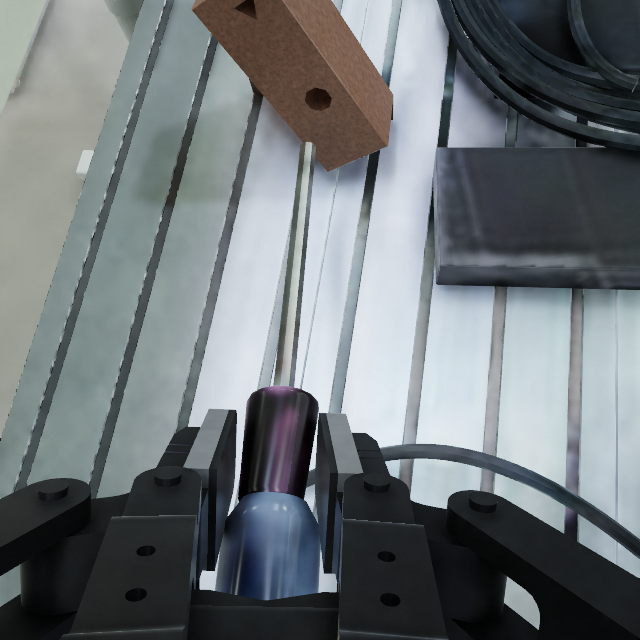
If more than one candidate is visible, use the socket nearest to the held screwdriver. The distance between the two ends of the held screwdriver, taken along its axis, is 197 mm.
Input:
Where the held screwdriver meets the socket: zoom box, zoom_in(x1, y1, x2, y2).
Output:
zoom_in(200, 30, 380, 210)
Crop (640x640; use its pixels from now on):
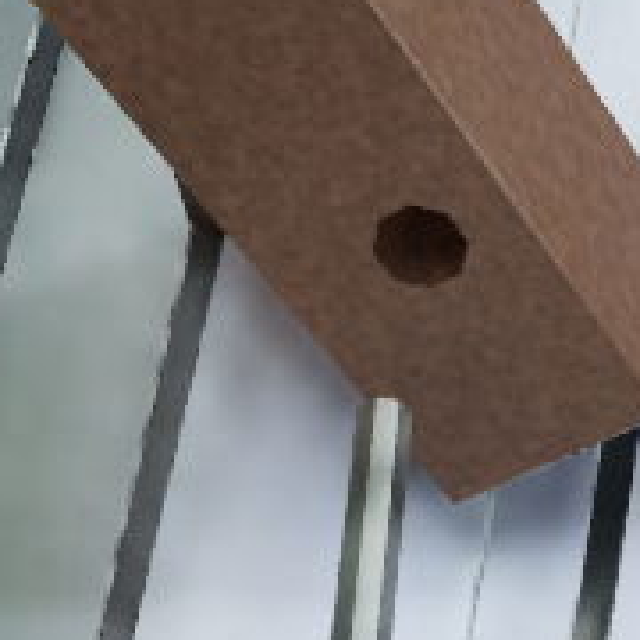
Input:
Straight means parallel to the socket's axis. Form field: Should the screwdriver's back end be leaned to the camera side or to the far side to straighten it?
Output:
The back end should be leaned 2° to the far side.
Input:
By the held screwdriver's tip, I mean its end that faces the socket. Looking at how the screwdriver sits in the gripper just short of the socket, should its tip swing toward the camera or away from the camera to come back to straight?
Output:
Its tip should swing 2° toward the camera.
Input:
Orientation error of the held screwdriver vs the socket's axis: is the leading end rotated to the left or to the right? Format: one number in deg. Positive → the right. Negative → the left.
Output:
-4
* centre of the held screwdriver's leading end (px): (383, 420)
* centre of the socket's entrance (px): (420, 247)
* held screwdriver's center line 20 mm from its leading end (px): (369, 558)
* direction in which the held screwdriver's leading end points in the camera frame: [0.05, -0.82, 0.57]
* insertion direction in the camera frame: [0.13, -0.83, 0.54]
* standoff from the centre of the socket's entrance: 28 mm
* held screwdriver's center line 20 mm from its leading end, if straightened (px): (354, 561)
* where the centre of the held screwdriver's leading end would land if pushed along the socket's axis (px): (420, 244)
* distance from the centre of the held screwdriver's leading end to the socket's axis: 0 mm
